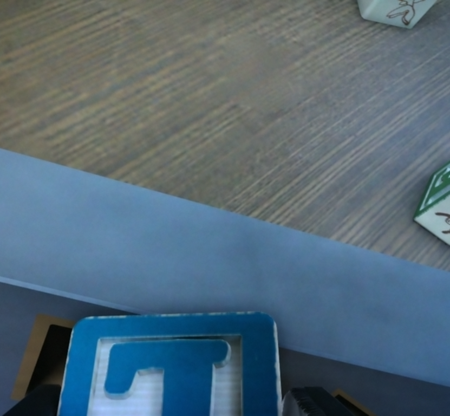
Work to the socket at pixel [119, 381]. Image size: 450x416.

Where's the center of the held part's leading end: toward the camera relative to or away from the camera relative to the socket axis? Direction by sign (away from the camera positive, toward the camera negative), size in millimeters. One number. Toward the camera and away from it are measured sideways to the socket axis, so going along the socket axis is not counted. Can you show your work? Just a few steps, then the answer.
Leading end at (186, 357), socket at (119, 381)
Gap along the axis ≈ 2.2 mm
Pushed straight in, it lands at (187, 345)
Its miss has a component of 42.2 px toward the camera
Scale that way ≈ 2.6 px/mm
Offset = 42.2 / 2.6 = 16.2 mm
=> -16.2
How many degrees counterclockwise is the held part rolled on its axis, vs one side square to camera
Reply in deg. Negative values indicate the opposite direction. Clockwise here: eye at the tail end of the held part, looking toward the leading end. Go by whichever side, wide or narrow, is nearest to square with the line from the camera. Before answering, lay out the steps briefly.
Across its leading end, its midline runs from (99, 359) to (276, 356)
Square to the camera, that would run from (97, 352) to (276, 362)
So it's rolled about 10° counterclockwise
=> +10
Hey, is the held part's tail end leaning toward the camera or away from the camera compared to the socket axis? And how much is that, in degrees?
away, 2 degrees
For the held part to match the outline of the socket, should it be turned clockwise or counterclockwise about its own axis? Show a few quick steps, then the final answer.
Across its leading end, its midline runs from (99, 359) to (276, 356)
Matched to the socket, that would run from (99, 340) to (268, 374)
So it's rolled about 27° counterclockwise
=> clockwise
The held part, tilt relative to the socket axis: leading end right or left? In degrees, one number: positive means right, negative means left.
-1
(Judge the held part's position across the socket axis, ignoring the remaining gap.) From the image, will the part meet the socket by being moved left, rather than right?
Yes
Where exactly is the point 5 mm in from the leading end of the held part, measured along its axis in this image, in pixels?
(184, 386)
